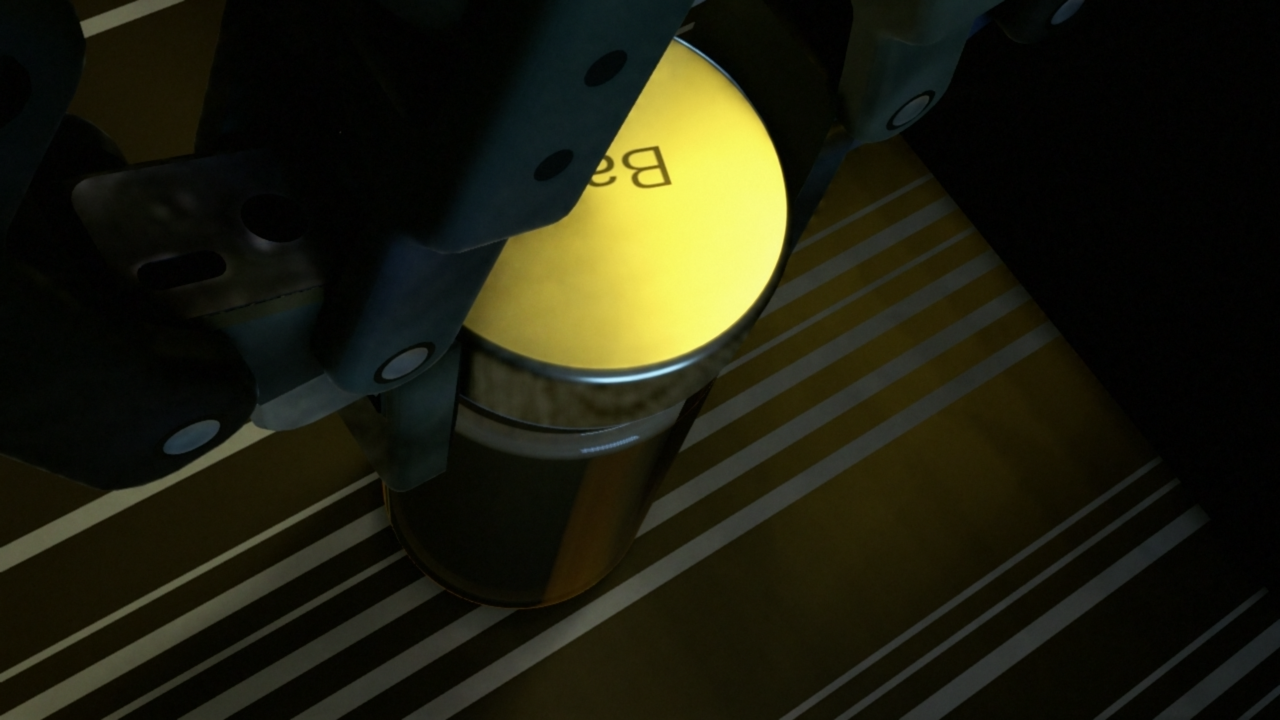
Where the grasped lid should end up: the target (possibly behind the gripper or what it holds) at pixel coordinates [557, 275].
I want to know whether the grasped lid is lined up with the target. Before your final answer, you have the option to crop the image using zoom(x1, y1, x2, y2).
zoom(330, 60, 940, 670)
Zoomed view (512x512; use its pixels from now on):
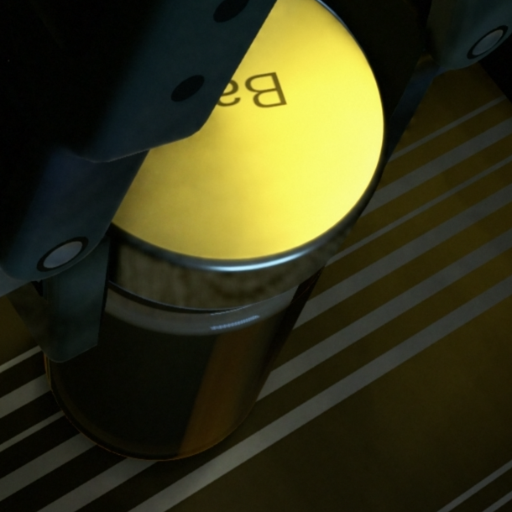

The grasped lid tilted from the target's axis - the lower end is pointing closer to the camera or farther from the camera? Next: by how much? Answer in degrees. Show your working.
If it were straight, the grasped lid would be seen about 30° from end-on
It's seen about 29° from end-on
Its top leans 30 - 29 = 1° closer to the camera, so its lower end points farther from the camera
Final answer: Farther, 1°

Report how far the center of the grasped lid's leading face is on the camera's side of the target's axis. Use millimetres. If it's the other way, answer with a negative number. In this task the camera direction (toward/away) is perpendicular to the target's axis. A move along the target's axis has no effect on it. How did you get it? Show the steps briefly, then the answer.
Lower end at (200, 154), target at (190, 181)
Gap along the axis ≈ 8.6 mm
Pushed straight on, it lands at (193, 184)
Its miss has a component of 2.8 px closer to the camera
Scale that way ≈ 6.34 px/mm
Offset = 2.8 / 6.34 = 0.4 mm
Final answer: 0.4

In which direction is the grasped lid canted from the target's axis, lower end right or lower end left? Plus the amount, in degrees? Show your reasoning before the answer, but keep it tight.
Lower end at (200, 154)
10 mm back along its center line: (211, 116)
If it were straight, that would be at (208, 114)
The difference has a component of 3.7 px right
At about 8.11 px/mm, that's 3.7 / 8.11 = 0.5 mm
Its top leans asin(0.5 / 10) = 3° that way, so its lower end points left
Final answer: Left, 3°
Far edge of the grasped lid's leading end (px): (227, 19)
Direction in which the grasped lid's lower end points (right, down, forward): [-0.19, 0.39, 0.90]
